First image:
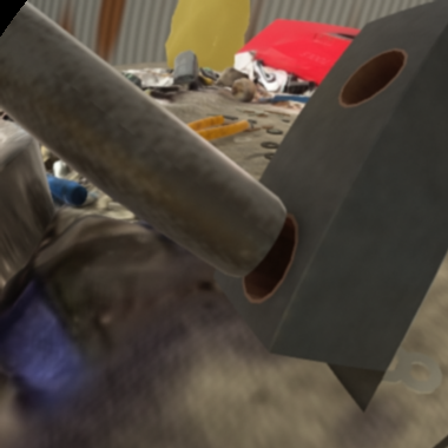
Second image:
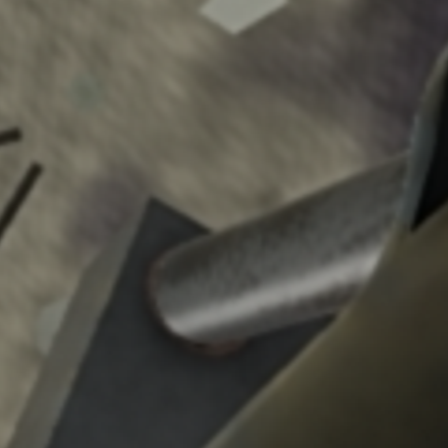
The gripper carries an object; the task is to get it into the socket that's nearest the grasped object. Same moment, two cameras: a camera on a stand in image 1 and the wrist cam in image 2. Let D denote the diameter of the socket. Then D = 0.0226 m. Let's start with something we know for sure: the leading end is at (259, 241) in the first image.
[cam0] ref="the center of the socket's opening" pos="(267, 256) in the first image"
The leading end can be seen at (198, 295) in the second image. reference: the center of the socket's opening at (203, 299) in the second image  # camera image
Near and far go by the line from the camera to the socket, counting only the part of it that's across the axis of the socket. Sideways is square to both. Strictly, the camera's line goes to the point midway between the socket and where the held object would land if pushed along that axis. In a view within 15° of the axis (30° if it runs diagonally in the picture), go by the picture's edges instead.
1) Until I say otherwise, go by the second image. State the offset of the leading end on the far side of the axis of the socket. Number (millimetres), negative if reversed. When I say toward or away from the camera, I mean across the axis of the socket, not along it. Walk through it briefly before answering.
The second image: leading end at (198, 295), socket at (203, 299)
The first image: leading end at (259, 241), socket at (267, 256)
Let g be the gap along the axis, d the offset away from the second image's camera, and s the offset to the right in the second image
s ≈ -1.2 mm
In the second image it looks -0.3 mm out along the axis: 0.55 g + 0.84 d = -0.3
In the first image it looks 3.1 mm out along the axis: 0.89 g + 0.21 d + 0.41 s = 3.1
Solving: g = 4.9 mm, d = -3.5 mm
So: -3.5

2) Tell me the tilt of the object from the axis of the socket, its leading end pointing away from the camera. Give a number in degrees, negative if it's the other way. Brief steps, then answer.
Leading end at (198, 295)
50 mm back along its center line: (330, 250)
If it were straight, that would be at (307, 194)
The difference has a component of 18.8 px towards the camera
At about 4.24 px/mm, that's 18.8 / 4.24 = 4.4 mm
Its back end leans asin(4.4 / 50) = 5° that way, so its leading end points away from the camera
So: 5
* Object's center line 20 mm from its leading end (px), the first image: (192, 193)
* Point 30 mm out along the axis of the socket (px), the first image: (160, 209)
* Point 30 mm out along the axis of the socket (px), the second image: (264, 243)
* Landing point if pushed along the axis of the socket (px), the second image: (188, 304)
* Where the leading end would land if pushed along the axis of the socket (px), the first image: (276, 248)
